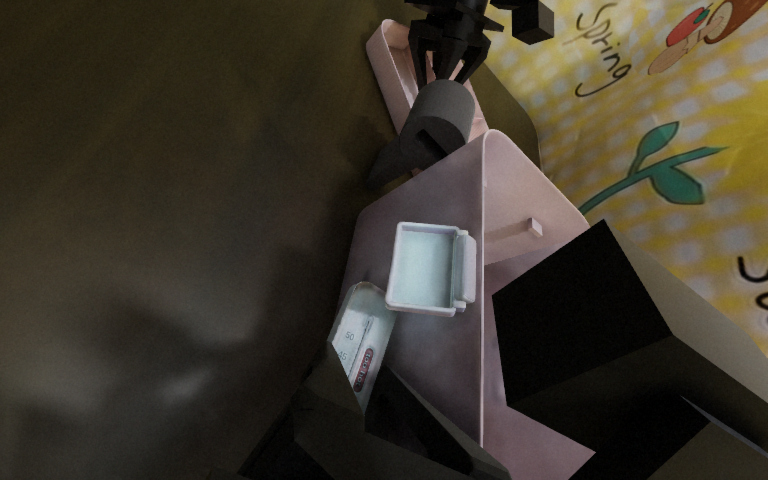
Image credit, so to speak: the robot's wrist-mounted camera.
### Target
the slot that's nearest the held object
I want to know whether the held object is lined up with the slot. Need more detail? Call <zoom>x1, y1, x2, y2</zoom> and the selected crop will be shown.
<zoom>240, 80, 570, 410</zoom>
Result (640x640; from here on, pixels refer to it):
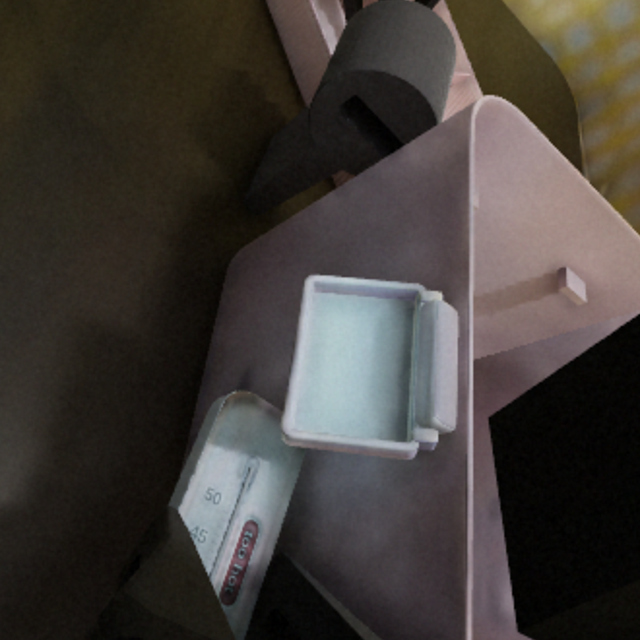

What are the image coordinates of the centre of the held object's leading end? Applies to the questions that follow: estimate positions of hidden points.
(265, 408)

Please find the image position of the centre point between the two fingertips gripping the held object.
(214, 549)

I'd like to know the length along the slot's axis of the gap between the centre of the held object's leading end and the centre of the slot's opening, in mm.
129

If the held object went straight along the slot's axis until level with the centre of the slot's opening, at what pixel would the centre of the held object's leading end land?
(360, 135)

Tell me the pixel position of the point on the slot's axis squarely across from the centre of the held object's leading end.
(278, 403)

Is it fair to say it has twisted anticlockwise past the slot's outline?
Yes

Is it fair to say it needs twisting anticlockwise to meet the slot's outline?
No

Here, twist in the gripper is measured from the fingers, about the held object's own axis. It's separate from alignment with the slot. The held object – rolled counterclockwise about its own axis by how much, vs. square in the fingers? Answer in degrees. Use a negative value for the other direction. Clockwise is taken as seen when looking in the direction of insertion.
-5.8

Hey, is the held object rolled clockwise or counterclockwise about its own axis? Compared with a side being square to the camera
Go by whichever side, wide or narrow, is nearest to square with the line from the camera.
Clockwise

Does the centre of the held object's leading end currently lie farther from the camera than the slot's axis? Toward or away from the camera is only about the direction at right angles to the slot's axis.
Yes

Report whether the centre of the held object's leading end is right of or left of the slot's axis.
Left

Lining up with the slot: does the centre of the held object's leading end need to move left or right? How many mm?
3 mm right
